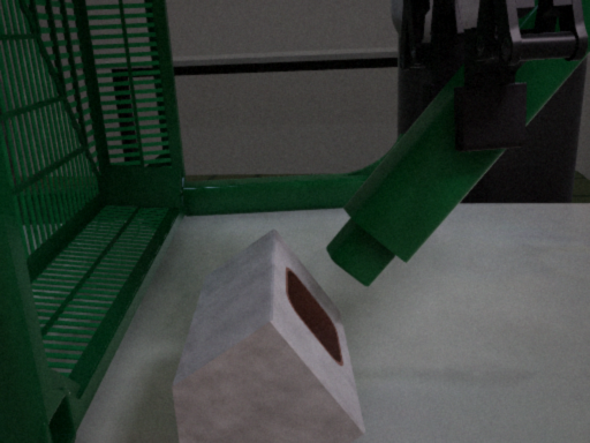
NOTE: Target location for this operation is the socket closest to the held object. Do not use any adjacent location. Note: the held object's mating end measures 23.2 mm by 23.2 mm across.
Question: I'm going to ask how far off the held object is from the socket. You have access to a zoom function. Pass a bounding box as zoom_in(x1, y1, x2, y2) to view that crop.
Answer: zoom_in(220, 130, 510, 420)
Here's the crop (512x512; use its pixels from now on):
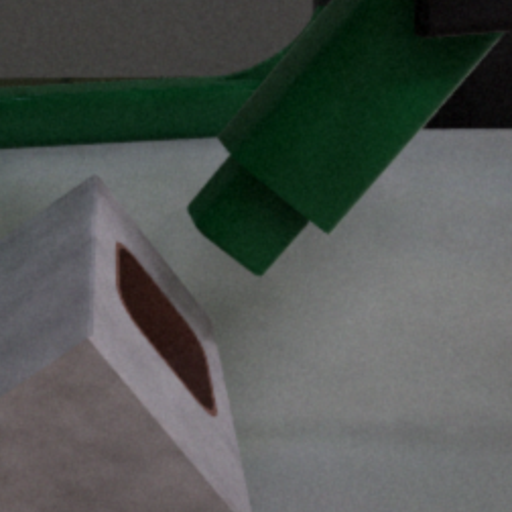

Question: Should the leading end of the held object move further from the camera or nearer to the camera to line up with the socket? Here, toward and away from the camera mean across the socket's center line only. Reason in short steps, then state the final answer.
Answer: Leading end at [222, 243], socket at [165, 325]
Gap along the axis ≈ 13.6 mm
Pushed straight in, it lands at [161, 283]
Its miss has a component of 20.0 px further from the camera
Scale that way ≈ 1.25 px/mm
Offset = 20.0 / 1.25 = 16.0 mm
So: nearer

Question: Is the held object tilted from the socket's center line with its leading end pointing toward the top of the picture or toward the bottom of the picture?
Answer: down

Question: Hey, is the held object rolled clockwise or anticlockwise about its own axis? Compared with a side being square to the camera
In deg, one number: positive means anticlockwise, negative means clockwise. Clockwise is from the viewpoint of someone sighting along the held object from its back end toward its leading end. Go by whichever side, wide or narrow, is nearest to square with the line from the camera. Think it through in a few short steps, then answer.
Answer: Across its leading end, its midline runs from [188, 217] to [255, 268]
Square to the camera, that would run from [188, 214] to [256, 272]
So it's rolled about 20° anticlockwise
So: +20

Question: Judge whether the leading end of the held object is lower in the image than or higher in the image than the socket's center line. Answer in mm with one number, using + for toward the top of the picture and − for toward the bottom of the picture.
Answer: +6.4

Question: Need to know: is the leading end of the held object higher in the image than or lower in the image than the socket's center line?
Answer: higher

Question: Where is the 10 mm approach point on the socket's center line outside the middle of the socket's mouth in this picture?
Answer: [213, 293]

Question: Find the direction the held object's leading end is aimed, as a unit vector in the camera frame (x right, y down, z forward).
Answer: [-0.63, 0.77, 0.13]

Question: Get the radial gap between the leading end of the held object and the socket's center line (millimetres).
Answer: 17.3 mm
